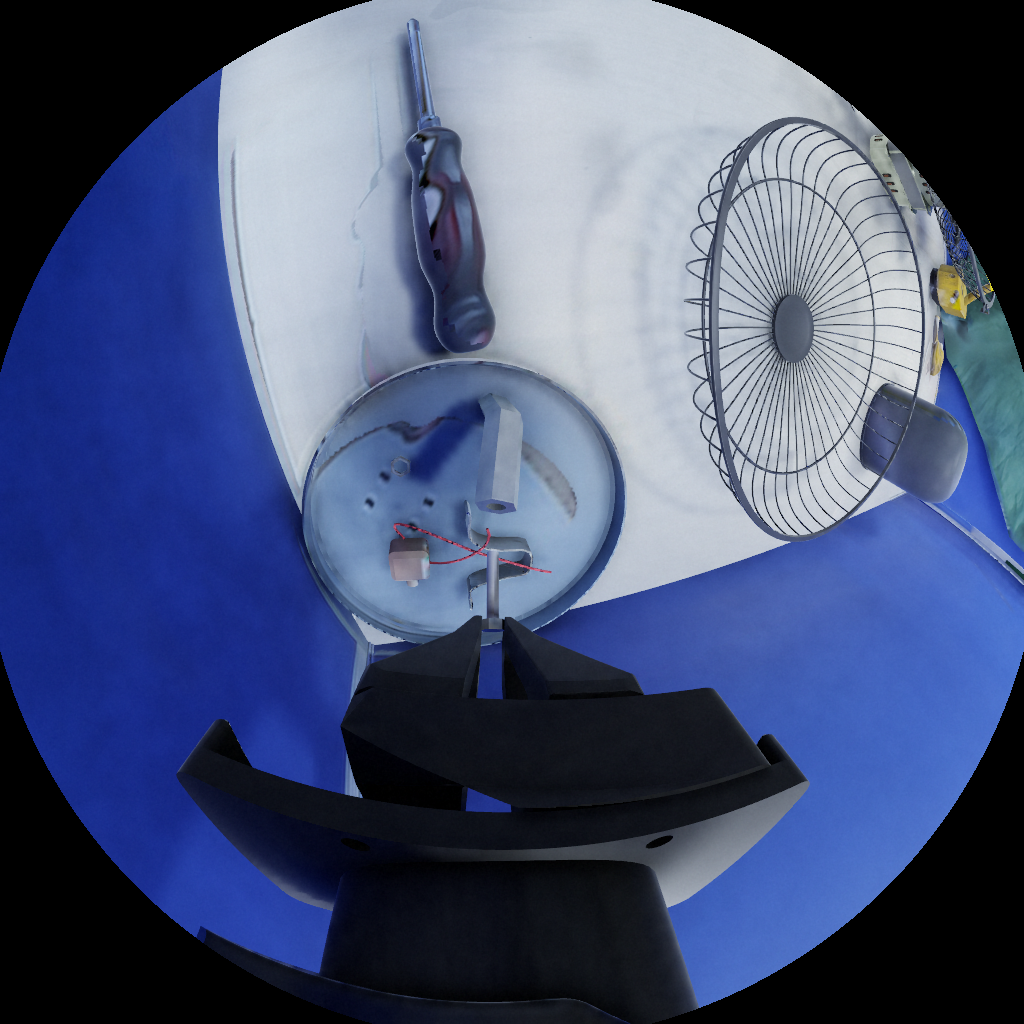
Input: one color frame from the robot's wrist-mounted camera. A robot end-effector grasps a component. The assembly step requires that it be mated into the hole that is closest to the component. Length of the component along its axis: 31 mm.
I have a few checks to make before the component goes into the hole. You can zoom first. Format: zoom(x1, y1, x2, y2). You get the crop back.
zoom(420, 480, 610, 670)
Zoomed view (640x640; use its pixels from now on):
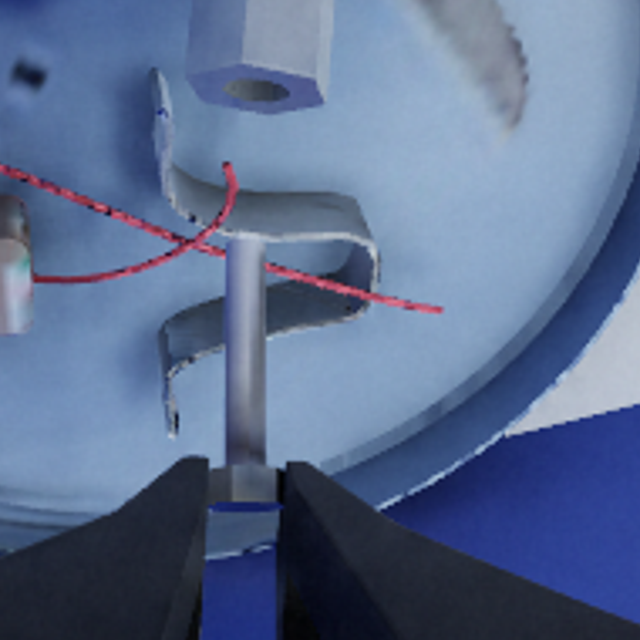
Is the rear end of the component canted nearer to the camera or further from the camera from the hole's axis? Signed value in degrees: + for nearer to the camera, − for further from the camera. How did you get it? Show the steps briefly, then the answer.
If it were straight, the component would be seen about 78° from end-on
It's seen about 70° from end-on
Its rear end leans 78 - 70 = 8° nearer to the camera, so its leading end points further from the camera
Final answer: 8
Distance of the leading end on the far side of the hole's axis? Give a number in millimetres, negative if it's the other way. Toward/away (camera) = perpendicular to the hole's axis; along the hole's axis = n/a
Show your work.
Leading end at [245, 245], hole at [256, 90]
Gap along the axis ≈ 19.3 mm
Pushed straight in, it lands at [259, 91]
Its miss has a component of 0.5 px further from the camera
Scale that way ≈ 2.75 px/mm
Offset = 0.5 / 2.75 = 0.2 mm
Final answer: 0.2
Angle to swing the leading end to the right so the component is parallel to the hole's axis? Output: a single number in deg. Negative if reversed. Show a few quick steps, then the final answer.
Leading end at [245, 245]
30 mm back along its center line: [245, 498]
If it were straight, that would be at [223, 500]
The difference has a component of 21.8 px to the right
At about 8.94 px/mm, that's 21.8 / 8.94 = 2.4 mm
Its rear end leans asin(2.4 / 30) = 5° that way, so its leading end points to the left
Final answer: 5
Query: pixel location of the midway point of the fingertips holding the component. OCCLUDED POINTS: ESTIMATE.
[243, 508]
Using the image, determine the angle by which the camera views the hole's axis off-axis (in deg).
70
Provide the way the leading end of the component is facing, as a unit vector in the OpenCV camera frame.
[-0.02, -0.90, 0.44]
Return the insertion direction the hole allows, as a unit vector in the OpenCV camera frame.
[0.07, -0.94, 0.33]
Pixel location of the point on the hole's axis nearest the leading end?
[242, 244]
